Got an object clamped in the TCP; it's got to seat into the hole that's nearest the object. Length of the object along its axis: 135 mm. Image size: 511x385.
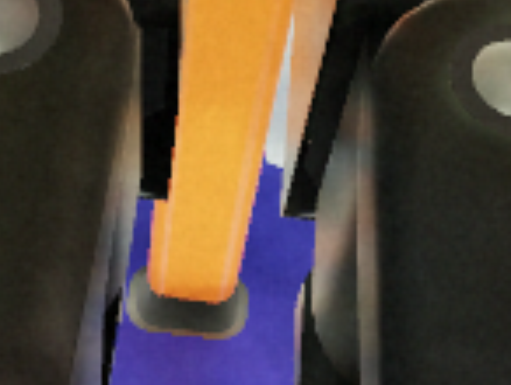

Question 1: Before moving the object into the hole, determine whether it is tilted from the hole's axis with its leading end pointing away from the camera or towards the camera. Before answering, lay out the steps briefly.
If it were straight, the object would be seen about 36° from end-on
It's seen about 31° from end-on
Its rear end leans 36 - 31 = 5° towards the camera, so its leading end points away from the camera
Answer: Away

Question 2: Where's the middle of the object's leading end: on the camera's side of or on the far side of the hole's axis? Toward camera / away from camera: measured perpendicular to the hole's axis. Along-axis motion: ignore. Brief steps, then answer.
Leading end at [191, 282], hole at [188, 300]
Gap along the axis ≈ 1.8 mm
Pushed straight in, it lands at [190, 291]
Its miss has a component of 9.7 px away from the camera
Scale that way ≈ 6.47 px/mm
Offset = 9.7 / 6.47 = 1.5 mm
Answer: Far side

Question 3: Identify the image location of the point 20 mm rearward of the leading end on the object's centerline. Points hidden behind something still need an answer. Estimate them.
[204, 191]

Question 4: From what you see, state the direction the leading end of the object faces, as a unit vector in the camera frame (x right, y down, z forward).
[-0.08, 0.57, 0.82]

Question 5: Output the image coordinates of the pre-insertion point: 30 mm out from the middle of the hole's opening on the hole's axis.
[208, 140]

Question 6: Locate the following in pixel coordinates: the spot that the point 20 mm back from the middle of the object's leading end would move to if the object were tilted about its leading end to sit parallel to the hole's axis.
[204, 180]
